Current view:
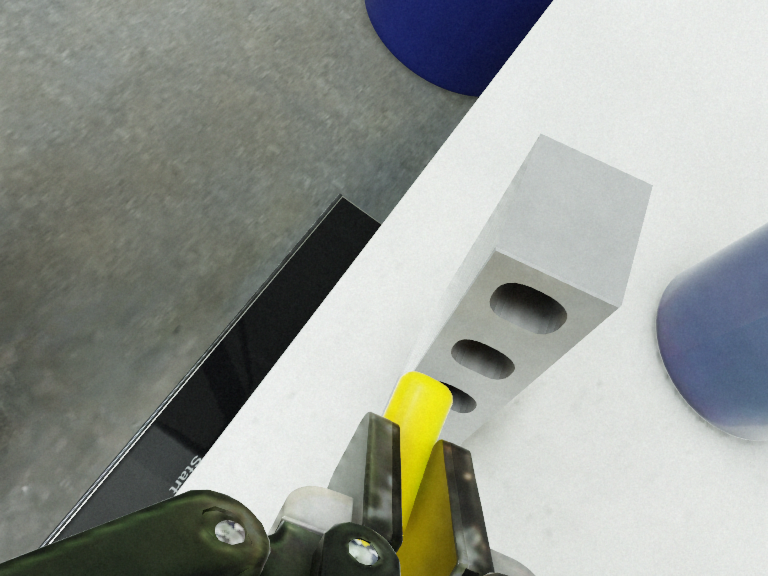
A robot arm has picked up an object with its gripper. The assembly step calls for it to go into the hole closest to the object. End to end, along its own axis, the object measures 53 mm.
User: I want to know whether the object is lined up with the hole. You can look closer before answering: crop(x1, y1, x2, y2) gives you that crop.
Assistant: crop(310, 260, 550, 500)
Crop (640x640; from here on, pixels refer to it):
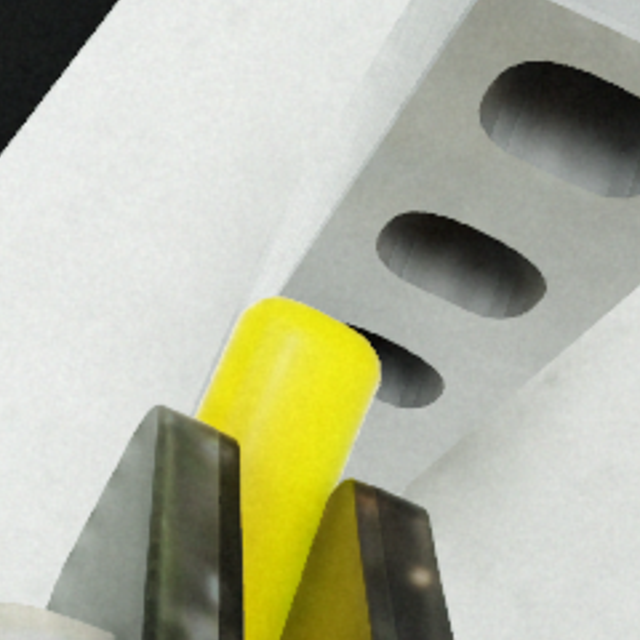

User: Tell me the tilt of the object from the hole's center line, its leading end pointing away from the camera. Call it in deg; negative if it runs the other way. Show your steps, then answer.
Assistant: If it were straight, the object would be seen about 66° from end-on
It's seen about 76° from end-on
Its rear end leans 76 - 66 = 10° away from the camera, so its leading end points towards the camera
Final answer: -10

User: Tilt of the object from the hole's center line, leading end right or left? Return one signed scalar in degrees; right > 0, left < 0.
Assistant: 0

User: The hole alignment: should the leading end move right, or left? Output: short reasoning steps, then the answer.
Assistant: Leading end at (320, 320), hole at (457, 267)
Gap along the axis ≈ 10.6 mm
Pushed straight in, it lands at (363, 213)
Its miss has a component of 107.3 px left
Scale that way ≈ 11.93 px/mm
Offset = 107.3 / 11.93 = 9.0 mm
Final answer: right

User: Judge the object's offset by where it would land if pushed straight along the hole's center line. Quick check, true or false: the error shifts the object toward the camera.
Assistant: True

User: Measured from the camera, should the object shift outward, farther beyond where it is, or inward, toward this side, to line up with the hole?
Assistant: Outward
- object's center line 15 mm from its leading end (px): (250, 493)
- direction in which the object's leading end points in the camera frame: [0.39, -0.86, 0.33]
